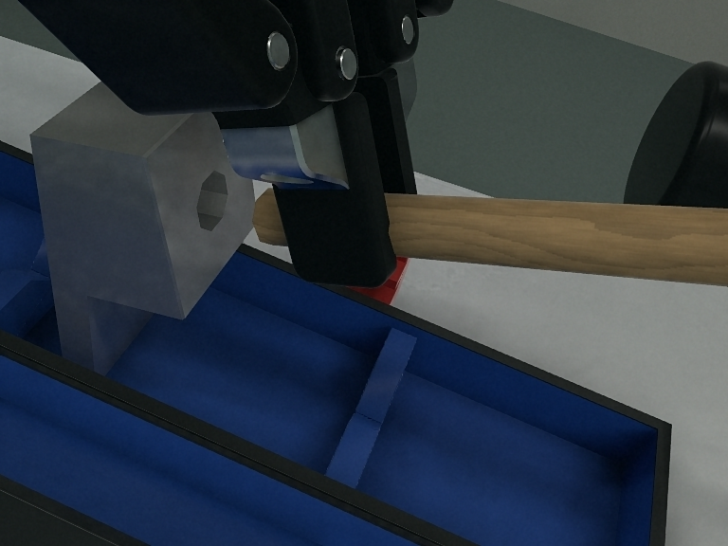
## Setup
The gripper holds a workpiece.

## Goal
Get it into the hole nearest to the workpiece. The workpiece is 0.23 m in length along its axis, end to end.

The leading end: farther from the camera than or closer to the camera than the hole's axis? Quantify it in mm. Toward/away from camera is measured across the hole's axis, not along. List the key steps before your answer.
Leading end at (267, 216), hole at (212, 201)
Gap along the axis ≈ 12.3 mm
Pushed straight in, it lands at (218, 206)
Its miss has a component of 6.3 px farther from the camera
Scale that way ≈ 2.07 px/mm
Offset = 6.3 / 2.07 = 3.0 mm
So: farther, 3.0 mm
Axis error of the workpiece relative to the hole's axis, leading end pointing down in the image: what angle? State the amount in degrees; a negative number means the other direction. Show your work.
Leading end at (267, 216)
50 mm back along its center line: (480, 231)
If it were straight, that would be at (489, 263)
The difference has a component of 28.4 px up in the image
At about 5.07 px/mm, that's 28.4 / 5.07 = 5.6 mm
Its tail end leans asin(5.6 / 50) = 6° that way, so its leading end points down in the image
So: 6
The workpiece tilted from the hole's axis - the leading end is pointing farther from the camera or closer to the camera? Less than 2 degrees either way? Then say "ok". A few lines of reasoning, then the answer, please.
If it were straight, the workpiece would be seen about 67° from end-on
It's seen about 54° from end-on
Its tail end leans 67 - 54 = 13° closer to the camera, so its leading end points farther from the camera
So: farther
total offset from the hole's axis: 3.2 mm
